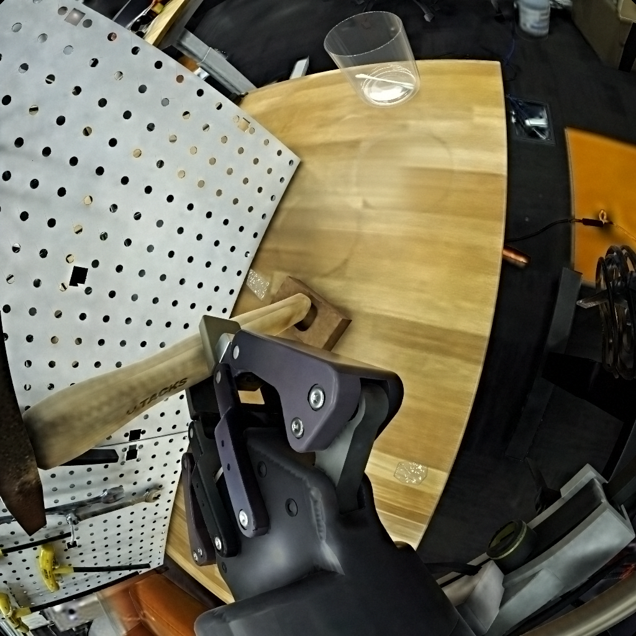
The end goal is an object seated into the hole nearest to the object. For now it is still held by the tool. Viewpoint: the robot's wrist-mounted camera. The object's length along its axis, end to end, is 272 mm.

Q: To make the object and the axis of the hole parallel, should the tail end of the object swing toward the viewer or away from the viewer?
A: away
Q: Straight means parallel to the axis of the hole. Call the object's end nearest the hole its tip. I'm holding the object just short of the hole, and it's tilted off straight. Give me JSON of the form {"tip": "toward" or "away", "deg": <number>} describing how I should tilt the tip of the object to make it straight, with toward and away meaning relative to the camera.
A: {"tip": "toward", "deg": 13}
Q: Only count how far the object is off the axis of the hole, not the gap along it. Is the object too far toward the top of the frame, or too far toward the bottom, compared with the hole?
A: Too far toward the top
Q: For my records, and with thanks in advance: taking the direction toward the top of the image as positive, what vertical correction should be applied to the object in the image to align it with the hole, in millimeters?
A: -7.9 mm
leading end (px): (299, 307)
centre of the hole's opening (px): (304, 316)
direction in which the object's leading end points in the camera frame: [0.28, -0.19, 0.94]
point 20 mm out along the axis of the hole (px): (294, 314)
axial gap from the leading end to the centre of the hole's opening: 12.2 mm
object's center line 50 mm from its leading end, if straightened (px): (268, 300)
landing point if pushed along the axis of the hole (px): (306, 308)
